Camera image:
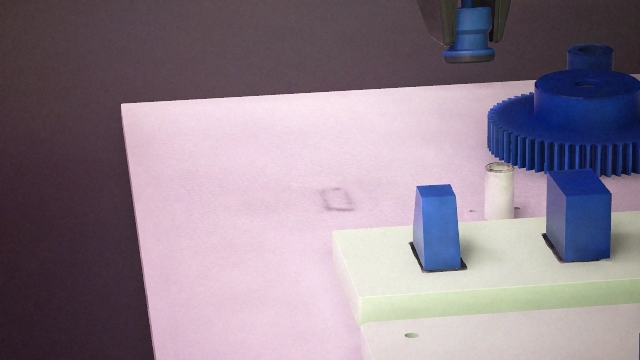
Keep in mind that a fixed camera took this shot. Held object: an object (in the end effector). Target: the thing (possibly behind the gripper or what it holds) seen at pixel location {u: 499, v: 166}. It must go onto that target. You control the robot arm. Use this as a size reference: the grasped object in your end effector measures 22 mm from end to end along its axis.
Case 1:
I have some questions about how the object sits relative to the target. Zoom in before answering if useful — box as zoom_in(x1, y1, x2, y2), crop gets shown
zoom_in(330, 0, 600, 270)
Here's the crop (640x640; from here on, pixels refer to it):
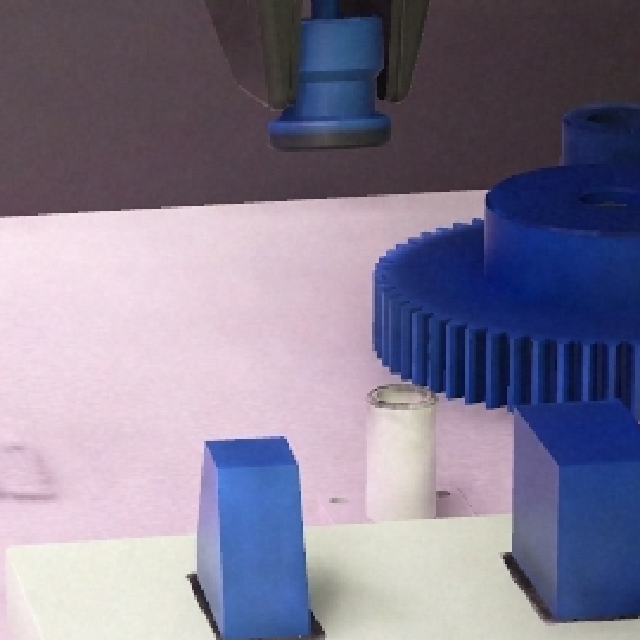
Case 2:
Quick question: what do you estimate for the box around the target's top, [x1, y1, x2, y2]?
[366, 383, 438, 405]
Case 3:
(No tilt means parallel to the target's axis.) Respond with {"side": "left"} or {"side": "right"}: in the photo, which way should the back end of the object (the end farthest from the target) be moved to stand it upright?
{"side": "right"}
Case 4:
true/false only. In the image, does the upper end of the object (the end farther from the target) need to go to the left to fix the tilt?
false
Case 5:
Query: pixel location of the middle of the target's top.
[402, 394]
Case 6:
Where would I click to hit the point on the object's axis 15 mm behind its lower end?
[325, 17]
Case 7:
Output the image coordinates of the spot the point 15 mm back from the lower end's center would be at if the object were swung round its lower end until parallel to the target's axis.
[330, 21]
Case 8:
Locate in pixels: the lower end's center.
[330, 146]
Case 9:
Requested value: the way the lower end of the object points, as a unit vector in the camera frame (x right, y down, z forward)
[0.05, 0.99, 0.10]
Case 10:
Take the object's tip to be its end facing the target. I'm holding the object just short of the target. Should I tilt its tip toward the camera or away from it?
Away from the camera.
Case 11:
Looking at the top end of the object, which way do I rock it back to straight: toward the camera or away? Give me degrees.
Toward the camera, 13°
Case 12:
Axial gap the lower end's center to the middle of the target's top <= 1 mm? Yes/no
no
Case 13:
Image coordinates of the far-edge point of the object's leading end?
[331, 143]
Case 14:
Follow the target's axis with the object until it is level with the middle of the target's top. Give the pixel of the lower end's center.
[329, 400]
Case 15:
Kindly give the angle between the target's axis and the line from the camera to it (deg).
72 deg
